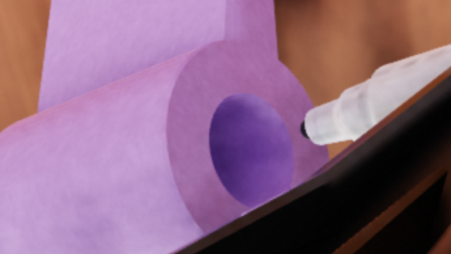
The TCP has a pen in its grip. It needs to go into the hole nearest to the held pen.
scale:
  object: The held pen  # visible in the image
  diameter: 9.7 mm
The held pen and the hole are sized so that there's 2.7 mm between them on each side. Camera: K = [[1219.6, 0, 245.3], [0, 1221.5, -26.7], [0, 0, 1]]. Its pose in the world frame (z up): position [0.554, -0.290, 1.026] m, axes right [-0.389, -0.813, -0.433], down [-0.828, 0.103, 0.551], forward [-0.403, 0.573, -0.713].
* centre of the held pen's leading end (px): (303, 130)
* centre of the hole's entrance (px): (252, 150)
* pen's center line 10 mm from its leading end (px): (361, 114)
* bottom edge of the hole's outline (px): (270, 207)
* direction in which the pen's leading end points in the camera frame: [-0.69, 0.29, 0.66]
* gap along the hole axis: 5 mm
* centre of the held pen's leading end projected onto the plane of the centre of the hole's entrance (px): (277, 138)
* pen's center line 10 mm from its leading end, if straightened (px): (361, 112)
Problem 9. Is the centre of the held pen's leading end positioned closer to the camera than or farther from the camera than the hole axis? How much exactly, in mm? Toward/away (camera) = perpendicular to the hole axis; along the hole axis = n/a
5 mm farther
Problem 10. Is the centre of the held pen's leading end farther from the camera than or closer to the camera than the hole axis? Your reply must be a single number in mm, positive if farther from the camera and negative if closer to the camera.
5
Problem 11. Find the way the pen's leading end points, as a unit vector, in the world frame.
[-0.24, 0.97, -0.01]
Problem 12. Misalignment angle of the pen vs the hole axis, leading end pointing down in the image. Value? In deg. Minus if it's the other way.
-1
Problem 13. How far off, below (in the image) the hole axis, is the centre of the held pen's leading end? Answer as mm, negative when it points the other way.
0
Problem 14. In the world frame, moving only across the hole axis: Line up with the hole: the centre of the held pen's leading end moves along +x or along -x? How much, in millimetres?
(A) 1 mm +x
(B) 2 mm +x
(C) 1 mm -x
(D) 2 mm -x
B
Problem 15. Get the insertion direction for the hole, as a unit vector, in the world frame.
[-0.25, 0.97, 0.00]
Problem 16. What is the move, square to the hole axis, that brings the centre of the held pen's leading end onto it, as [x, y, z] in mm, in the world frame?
[2.1, 0.5, 4.7]
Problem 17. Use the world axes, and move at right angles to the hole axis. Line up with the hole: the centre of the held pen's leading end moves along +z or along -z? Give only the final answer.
+z
